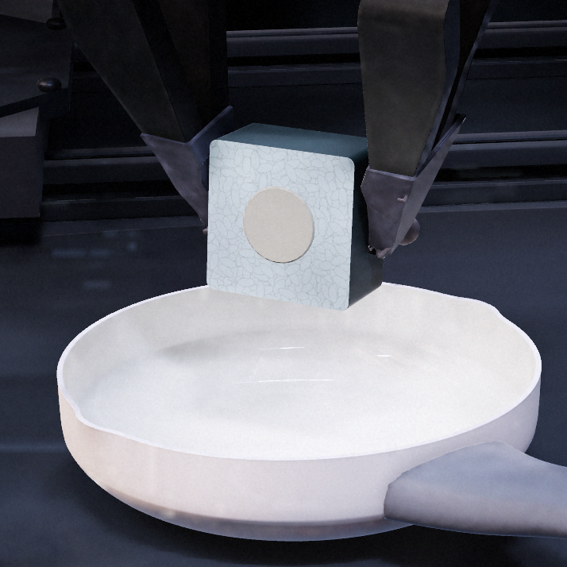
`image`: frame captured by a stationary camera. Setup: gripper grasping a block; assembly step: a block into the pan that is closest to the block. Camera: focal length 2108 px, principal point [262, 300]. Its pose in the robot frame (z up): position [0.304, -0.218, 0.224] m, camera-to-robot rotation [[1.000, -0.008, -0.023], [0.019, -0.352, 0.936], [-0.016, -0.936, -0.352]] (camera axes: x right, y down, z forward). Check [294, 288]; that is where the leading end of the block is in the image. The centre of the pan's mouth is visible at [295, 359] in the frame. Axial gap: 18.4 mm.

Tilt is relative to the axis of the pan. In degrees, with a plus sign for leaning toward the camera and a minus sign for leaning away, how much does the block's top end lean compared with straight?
-3°
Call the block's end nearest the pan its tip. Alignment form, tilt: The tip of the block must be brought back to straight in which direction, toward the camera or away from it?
The tip must be brought back 3° away from the camera.
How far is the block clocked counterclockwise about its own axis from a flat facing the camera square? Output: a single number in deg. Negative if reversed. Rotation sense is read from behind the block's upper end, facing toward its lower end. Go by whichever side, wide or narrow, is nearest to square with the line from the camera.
-24
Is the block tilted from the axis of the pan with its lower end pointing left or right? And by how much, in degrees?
Left, 3 degrees
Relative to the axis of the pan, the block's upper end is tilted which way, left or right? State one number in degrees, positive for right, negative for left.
3
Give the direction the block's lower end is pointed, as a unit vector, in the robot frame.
[-0.04, -0.05, -1.00]
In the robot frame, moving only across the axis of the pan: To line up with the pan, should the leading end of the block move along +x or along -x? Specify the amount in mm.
0.0 mm
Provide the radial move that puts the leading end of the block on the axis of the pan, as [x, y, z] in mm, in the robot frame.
[0.0, 0.2, 0.0]
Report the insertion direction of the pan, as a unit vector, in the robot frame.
[0.00, 0.00, -1.00]
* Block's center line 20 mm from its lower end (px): [297, 208]
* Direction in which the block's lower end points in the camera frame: [-0.03, 0.95, 0.30]
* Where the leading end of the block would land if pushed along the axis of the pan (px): [295, 359]
